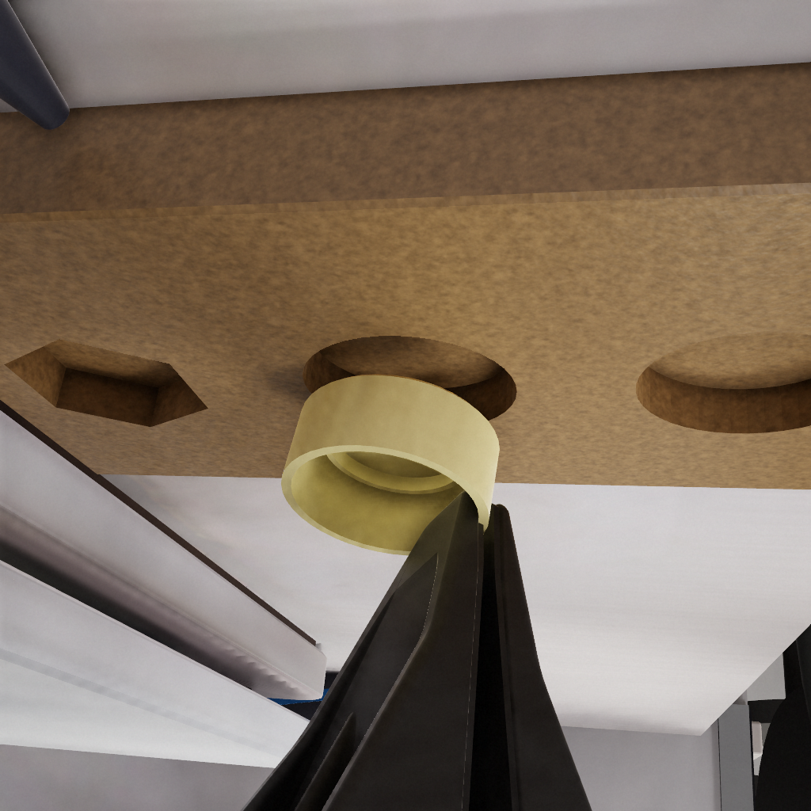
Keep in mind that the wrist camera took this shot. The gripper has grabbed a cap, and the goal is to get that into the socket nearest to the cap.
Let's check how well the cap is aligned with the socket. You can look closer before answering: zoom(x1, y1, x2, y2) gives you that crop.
zoom(260, 270, 620, 630)
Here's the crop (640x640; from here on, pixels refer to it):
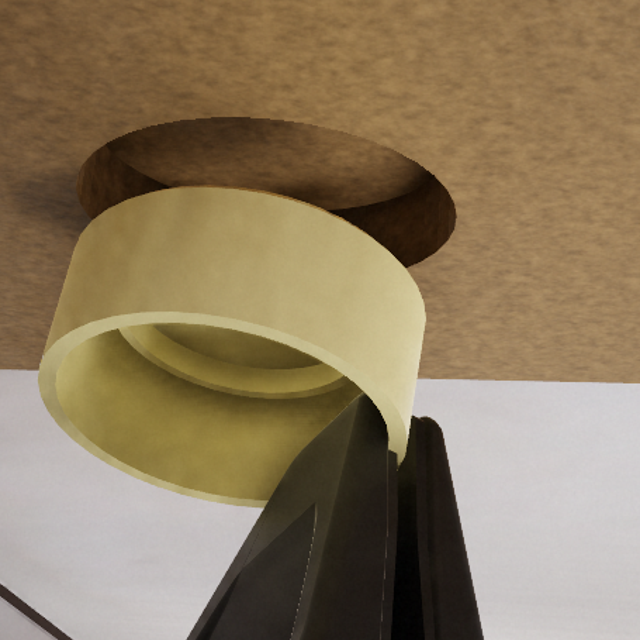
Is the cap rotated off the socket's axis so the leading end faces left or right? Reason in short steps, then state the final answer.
Leading end at (249, 289)
10 mm back along its center line: (227, 387)
If it were straight, that would be at (238, 398)
The difference has a component of 11.8 px left
At about 11.9 px/mm, that's 11.8 / 11.9 = 1.0 mm
Its back end leans asin(1.0 / 10) = 6° that way, so its leading end points right
Final answer: right
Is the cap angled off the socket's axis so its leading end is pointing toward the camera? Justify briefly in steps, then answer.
If it were straight, the cap would be seen about 67° from end-on
It's seen about 57° from end-on
Its back end leans 67 - 57 = 10° toward the camera, so its leading end points away from the camera
Final answer: no
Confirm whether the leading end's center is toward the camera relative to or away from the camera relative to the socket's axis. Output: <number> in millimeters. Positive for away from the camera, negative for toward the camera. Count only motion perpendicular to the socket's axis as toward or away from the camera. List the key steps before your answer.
Leading end at (249, 289), socket at (265, 209)
Gap along the axis ≈ 6.2 mm
Pushed straight in, it lands at (255, 224)
Its miss has a component of 16.4 px away from the camera
Scale that way ≈ 4.84 px/mm
Offset = 16.4 / 4.84 = 3.4 mm
Final answer: +3.4
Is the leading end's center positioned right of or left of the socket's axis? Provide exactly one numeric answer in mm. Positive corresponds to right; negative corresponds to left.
-0.7
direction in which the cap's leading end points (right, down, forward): [0.18, -0.80, 0.57]
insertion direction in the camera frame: [0.09, -0.91, 0.41]
